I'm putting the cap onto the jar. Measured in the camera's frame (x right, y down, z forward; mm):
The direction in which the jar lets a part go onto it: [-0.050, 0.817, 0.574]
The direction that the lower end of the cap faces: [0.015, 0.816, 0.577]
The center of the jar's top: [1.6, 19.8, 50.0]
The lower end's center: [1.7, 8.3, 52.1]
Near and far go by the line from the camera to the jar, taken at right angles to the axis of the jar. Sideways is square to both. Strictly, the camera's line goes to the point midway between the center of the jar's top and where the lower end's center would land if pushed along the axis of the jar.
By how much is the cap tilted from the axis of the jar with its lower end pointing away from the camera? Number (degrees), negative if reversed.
+0.6
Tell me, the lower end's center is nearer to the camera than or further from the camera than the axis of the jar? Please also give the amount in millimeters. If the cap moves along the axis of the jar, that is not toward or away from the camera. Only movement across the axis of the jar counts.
Further, 8 mm
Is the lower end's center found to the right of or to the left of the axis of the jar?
Left
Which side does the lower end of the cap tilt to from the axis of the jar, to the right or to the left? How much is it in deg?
Right, 3.7 degrees
